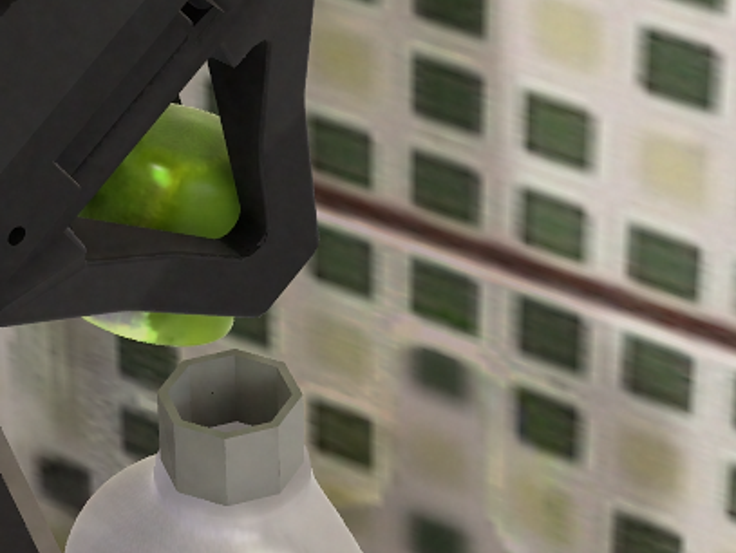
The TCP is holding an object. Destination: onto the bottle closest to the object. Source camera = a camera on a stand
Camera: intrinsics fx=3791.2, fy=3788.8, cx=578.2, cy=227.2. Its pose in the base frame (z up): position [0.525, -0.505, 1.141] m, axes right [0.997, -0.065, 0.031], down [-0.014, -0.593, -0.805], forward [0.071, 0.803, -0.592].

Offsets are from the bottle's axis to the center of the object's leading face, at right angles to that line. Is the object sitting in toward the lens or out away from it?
in
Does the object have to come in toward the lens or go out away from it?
out
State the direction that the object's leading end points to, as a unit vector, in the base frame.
[-0.29, -0.23, -0.93]
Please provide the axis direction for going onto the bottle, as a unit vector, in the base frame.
[0.00, 0.00, -1.00]
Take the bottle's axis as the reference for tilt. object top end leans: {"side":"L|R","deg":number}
{"side":"R","deg":17}
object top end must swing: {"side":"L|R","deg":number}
{"side":"L","deg":17}
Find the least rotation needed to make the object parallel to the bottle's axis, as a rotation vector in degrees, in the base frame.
[13, -17, 0]
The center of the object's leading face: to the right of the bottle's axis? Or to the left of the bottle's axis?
Left
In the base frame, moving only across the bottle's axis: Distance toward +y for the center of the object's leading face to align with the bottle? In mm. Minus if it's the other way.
4.4
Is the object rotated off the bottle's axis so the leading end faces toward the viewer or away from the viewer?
Toward
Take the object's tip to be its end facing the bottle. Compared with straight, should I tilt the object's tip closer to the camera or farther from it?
Farther from the camera.
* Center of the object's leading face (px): (141, 305)
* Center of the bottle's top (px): (230, 392)
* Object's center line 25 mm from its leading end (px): (188, 147)
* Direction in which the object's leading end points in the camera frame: [-0.30, 0.89, 0.35]
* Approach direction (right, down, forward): [-0.03, 0.81, 0.59]
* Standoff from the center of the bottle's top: 19.8 mm
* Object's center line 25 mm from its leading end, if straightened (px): (134, 161)
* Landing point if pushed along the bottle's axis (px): (146, 413)
